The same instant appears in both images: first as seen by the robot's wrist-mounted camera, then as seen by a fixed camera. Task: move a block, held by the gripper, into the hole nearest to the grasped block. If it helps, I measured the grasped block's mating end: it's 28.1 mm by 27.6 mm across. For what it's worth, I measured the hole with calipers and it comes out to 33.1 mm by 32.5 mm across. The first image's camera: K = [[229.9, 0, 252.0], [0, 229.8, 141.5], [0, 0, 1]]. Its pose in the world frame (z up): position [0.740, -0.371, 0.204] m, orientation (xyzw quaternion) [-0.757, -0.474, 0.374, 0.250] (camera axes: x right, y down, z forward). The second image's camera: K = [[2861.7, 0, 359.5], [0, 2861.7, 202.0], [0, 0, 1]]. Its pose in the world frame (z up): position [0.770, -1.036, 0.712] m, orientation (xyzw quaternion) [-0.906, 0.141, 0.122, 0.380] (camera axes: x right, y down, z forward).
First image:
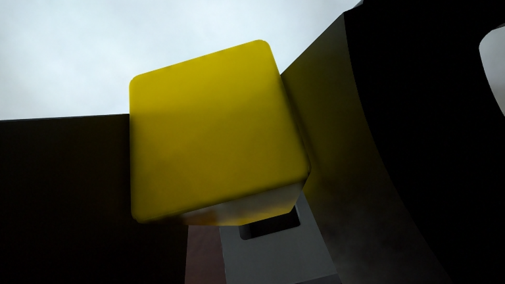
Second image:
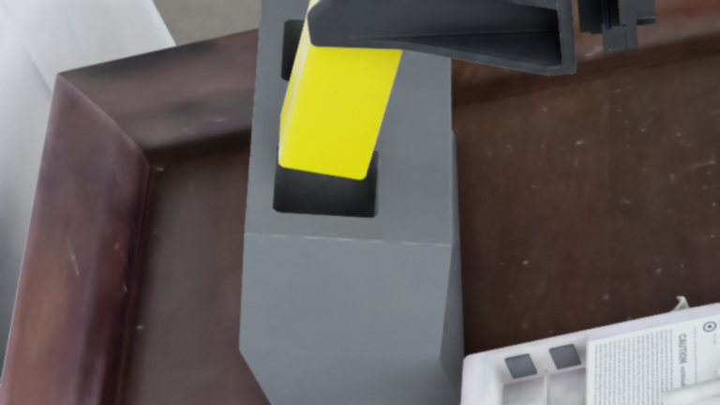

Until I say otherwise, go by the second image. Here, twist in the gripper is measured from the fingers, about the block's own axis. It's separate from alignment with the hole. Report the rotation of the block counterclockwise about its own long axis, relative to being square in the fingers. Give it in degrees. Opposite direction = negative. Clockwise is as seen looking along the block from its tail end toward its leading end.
+1
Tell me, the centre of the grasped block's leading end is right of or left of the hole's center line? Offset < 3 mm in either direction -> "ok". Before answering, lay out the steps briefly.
Leading end at x=322, y=147, hole at x=326, y=180
Gap along the axis ≈ 14.4 mm
Pushed straight in, it lands at x=320, y=181
Its miss has a component of 6.6 px left
Scale that way ≈ 3.16 px/mm
Offset = 6.6 / 3.16 = 2.1 mm
Answer: ok
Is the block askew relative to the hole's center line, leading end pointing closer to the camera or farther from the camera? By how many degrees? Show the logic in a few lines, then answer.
Leading end at x=322, y=147
30 mm back along its center line: x=341, y=72
If it were straight, that would be at x=327, y=73
The difference has a component of 3.1 px farther from the camera
At about 2.09 px/mm, that's 3.1 / 2.09 = 1.5 mm
Its tail end leans asin(1.5 / 30) = 3° that way, so its leading end points closer to the camera
Answer: 3° closer
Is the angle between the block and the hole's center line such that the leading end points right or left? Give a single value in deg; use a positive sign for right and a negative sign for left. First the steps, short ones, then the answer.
Leading end at x=322, y=147
30 mm back along its center line: x=341, y=72
If it were straight, that would be at x=327, y=73
The difference has a component of 14.0 px right
At about 3.27 px/mm, that's 14.0 / 3.27 = 4.3 mm
Its tail end leans asin(4.3 / 30) = 8° that way, so its leading end points left
Answer: -8
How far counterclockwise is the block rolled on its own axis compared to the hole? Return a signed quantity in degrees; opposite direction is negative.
0
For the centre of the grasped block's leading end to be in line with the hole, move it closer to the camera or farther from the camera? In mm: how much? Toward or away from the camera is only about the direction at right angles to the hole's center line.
0.6 mm farther
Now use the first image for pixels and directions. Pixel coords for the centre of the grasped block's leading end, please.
x=257, y=190
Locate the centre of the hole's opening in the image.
x=264, y=201
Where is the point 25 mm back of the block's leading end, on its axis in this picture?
x=251, y=180
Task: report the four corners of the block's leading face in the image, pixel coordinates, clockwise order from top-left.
x=225, y=171, x=276, y=157, x=292, y=211, x=236, y=226
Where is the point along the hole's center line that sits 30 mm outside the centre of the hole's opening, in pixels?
x=253, y=184
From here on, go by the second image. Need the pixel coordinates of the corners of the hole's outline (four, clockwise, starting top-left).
x=276, y=143, x=379, y=149, x=378, y=218, x=272, y=212
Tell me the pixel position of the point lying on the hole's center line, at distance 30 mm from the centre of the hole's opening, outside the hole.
x=331, y=108
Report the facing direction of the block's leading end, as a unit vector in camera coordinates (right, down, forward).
[-0.20, 0.75, 0.63]
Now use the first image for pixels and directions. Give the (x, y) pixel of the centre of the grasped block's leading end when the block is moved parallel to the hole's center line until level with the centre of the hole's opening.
x=262, y=198
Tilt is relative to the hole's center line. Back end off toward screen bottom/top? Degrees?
Toward screen bottom, 8°
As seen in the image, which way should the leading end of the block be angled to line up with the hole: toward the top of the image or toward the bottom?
bottom
